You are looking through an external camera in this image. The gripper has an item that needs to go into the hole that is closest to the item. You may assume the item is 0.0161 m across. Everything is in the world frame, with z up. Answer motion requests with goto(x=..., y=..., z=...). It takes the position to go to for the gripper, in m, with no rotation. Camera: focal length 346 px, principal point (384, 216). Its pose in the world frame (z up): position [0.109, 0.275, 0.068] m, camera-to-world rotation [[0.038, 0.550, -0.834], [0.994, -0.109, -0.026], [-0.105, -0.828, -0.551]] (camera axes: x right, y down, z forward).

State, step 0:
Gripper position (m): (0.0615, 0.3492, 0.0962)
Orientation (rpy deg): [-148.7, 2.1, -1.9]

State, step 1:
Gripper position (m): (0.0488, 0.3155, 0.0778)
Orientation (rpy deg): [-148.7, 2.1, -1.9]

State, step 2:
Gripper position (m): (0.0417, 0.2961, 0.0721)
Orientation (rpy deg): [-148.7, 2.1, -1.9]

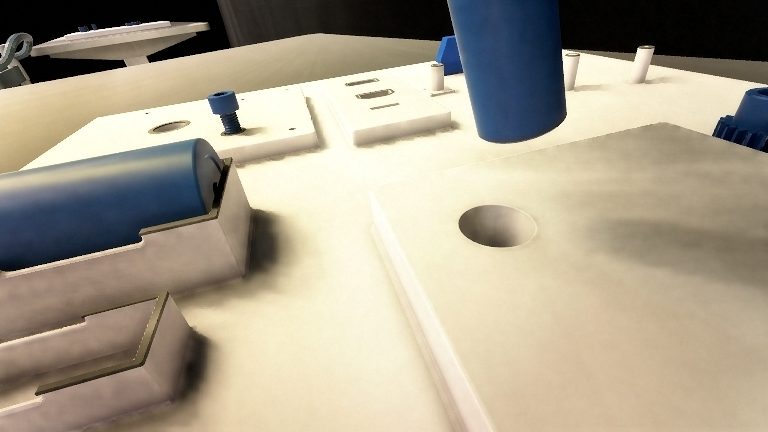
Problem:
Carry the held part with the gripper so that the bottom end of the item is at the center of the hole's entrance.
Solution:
goto(x=0.0418, y=0.2931, z=0.0490)
